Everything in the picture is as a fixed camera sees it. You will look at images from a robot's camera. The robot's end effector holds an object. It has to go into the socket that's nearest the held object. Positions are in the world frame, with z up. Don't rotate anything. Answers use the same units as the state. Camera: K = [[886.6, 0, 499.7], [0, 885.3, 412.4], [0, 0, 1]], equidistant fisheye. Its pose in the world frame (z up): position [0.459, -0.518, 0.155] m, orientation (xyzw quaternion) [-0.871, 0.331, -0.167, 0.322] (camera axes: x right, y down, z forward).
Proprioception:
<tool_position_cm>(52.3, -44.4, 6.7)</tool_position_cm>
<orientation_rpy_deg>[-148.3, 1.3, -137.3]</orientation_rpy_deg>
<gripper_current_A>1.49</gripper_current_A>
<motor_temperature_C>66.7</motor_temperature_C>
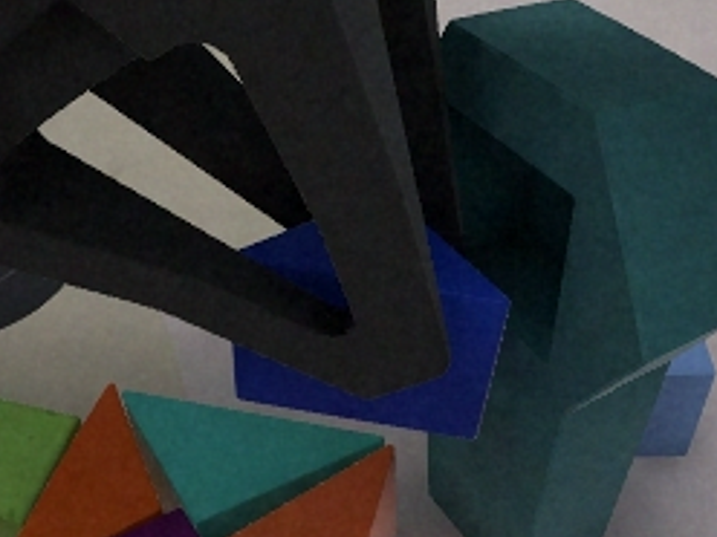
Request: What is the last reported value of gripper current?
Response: 1.49 A
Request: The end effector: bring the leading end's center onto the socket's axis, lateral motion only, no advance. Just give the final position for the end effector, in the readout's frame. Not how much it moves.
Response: (52.3, -44.4, 7.8)
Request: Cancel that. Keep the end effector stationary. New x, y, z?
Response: (52.3, -44.4, 6.7)
